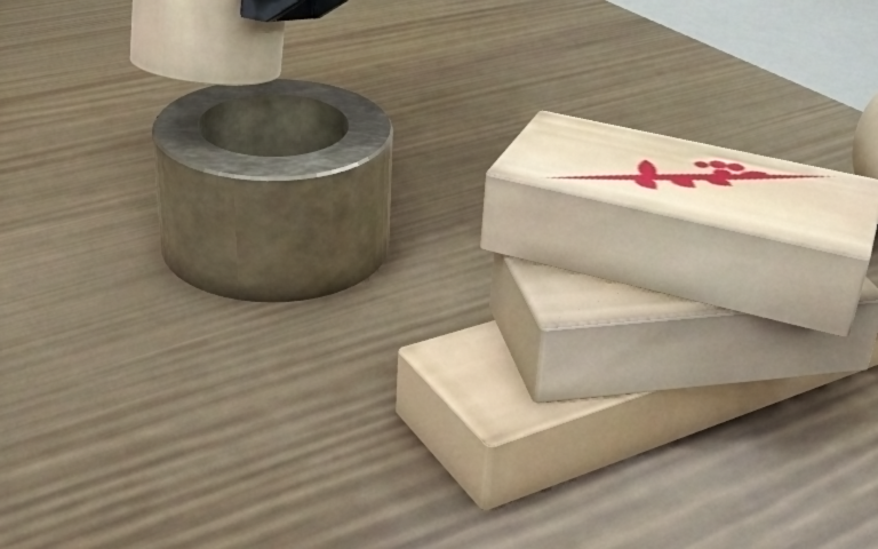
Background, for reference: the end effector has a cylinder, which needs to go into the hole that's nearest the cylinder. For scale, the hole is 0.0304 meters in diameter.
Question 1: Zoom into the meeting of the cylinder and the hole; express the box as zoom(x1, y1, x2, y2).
zoom(20, 0, 510, 490)
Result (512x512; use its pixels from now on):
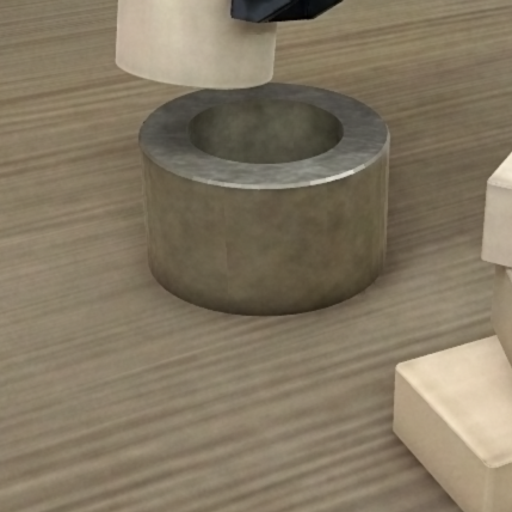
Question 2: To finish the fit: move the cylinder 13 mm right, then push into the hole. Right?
Not yet. Tilt the cylinder's top 6° left and 9° towards the camera, pivoting on its lower end. Then make that move, and push it straight in.
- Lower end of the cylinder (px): (194, 69)
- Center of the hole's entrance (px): (265, 129)
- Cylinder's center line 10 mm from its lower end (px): (198, 16)
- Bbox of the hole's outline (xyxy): [186, 98, 343, 163]
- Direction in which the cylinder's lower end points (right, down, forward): [-0.13, 0.92, 0.37]
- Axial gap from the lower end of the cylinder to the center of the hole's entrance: 12 mm
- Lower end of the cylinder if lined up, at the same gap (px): (264, 69)
